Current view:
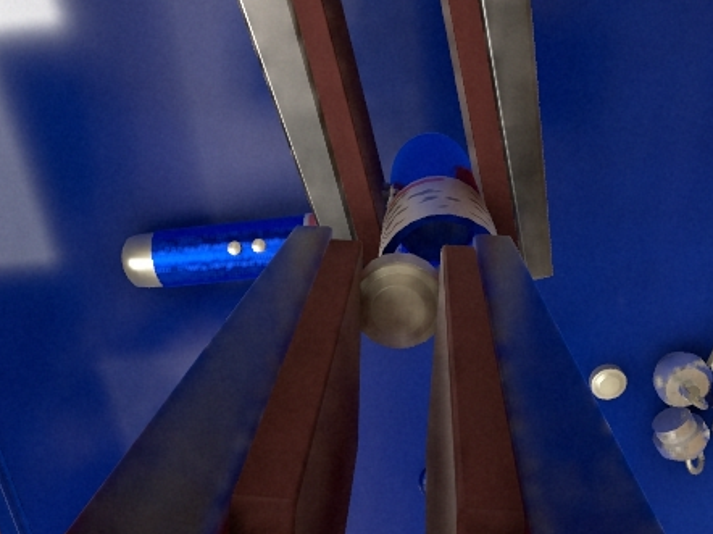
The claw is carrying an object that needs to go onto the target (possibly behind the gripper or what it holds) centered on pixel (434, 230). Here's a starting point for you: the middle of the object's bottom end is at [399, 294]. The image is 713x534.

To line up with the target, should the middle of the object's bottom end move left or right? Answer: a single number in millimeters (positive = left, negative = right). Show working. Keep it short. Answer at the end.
Leading end at [399, 294], target at [434, 230]
Gap along the axis ≈ 23.3 mm
Pushed straight on, it lands at [403, 227]
Its miss has a component of 30.4 px left
Scale that way ≈ 7.97 px/mm
Offset = 30.4 / 7.97 = 3.8 mm
Answer: -3.8

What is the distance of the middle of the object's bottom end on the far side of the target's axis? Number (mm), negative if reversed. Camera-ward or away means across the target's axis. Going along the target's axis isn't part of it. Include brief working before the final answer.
Leading end at [399, 294], target at [434, 230]
Gap along the axis ≈ 23.3 mm
Pushed straight on, it lands at [403, 227]
Its miss has a component of 3.6 px closer to the camera
Scale that way ≈ 7.86 px/mm
Offset = 3.6 / 7.86 = 0.5 mm
Answer: -0.5
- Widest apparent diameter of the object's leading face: 92 px
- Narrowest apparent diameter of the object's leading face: 84 px
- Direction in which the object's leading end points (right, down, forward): [0.05, -0.53, 0.84]
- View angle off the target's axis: 16°
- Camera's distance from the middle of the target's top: 9.5 cm
